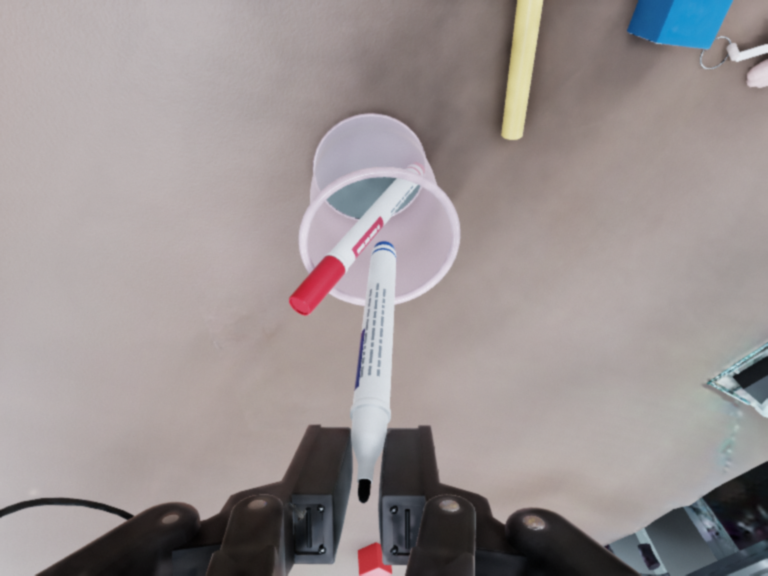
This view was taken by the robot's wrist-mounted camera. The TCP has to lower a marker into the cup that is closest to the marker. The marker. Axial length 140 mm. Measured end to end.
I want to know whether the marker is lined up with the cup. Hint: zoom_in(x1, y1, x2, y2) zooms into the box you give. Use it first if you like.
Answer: zoom_in(260, 90, 570, 400)
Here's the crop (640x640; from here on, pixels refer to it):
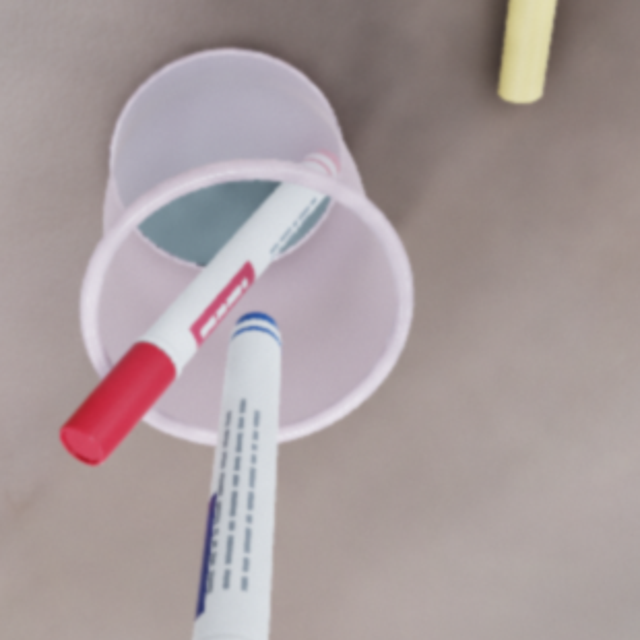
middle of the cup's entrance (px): [249, 322]
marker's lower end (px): [256, 329]
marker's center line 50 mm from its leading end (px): [245, 456]
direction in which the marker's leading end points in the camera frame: [0.05, -0.63, 0.77]
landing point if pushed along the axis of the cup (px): [255, 321]
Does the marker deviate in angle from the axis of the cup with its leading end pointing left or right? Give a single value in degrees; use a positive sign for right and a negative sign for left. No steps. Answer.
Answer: 8
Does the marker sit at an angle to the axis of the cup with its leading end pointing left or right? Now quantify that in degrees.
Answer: right, 8°
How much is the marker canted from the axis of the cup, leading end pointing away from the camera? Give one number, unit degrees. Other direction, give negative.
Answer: 0
